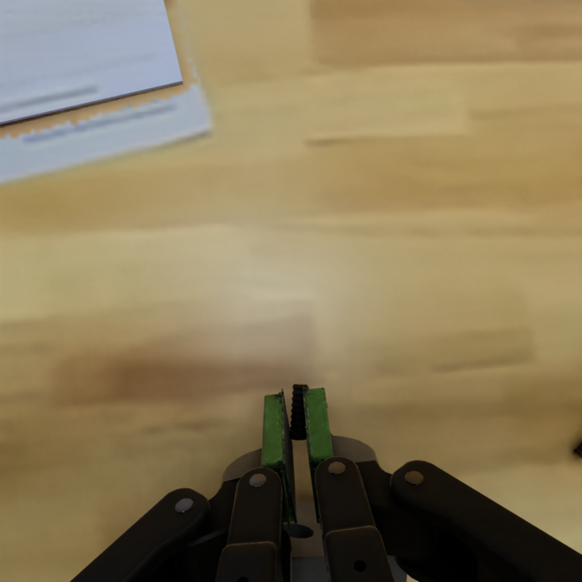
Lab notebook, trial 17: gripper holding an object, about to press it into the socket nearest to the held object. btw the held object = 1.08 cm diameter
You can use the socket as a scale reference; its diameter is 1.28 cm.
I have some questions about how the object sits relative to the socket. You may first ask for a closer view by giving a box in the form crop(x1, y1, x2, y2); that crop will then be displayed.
crop(140, 280, 430, 570)
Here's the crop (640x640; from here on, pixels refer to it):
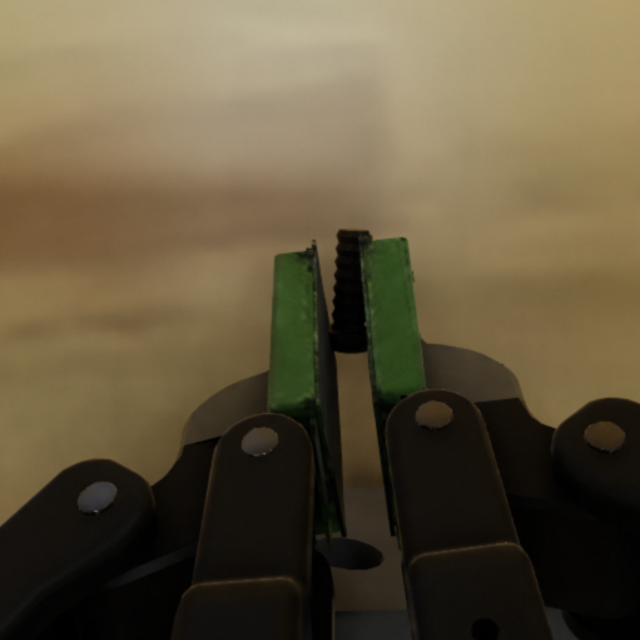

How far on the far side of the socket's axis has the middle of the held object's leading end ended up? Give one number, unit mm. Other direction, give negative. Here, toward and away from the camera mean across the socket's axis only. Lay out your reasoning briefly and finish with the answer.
Leading end at (347, 351), socket at (346, 553)
Gap along the axis ≈ 33.6 mm
Pushed straight in, it lands at (324, 570)
Its miss has a component of 20.0 px toward the camera
Scale that way ≈ 2.54 px/mm
Offset = 20.0 / 2.54 = 7.9 mm
=> -7.9

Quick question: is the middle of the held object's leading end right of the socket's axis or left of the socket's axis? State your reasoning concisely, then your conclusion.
Leading end at (347, 351), socket at (346, 553)
Gap along the axis ≈ 33.6 mm
Pushed straight in, it lands at (324, 570)
Its miss has a component of 20.0 px left
Scale that way ≈ 6.17 px/mm
Offset = 20.0 / 6.17 = 3.2 mm
=> Left

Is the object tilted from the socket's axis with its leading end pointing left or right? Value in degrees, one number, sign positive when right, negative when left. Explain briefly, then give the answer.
Leading end at (347, 351)
10 mm back along its center line: (350, 288)
If it were straight, that would be at (354, 288)
The difference has a component of 3.3 px left
At about 6.06 px/mm, that's 3.3 / 6.06 = 0.5 mm
Its back end leans asin(0.5 / 10) = 3° that way, so its leading end points right
=> +3

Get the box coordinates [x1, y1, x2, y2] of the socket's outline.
[308, 537, 383, 569]

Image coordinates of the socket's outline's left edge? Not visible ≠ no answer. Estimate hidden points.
(307, 547)

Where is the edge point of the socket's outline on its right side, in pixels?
(384, 558)

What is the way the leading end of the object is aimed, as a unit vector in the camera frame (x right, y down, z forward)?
[-0.06, 0.99, -0.14]

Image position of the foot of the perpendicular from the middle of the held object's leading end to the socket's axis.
(367, 344)

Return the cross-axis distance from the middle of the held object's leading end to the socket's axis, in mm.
8.5
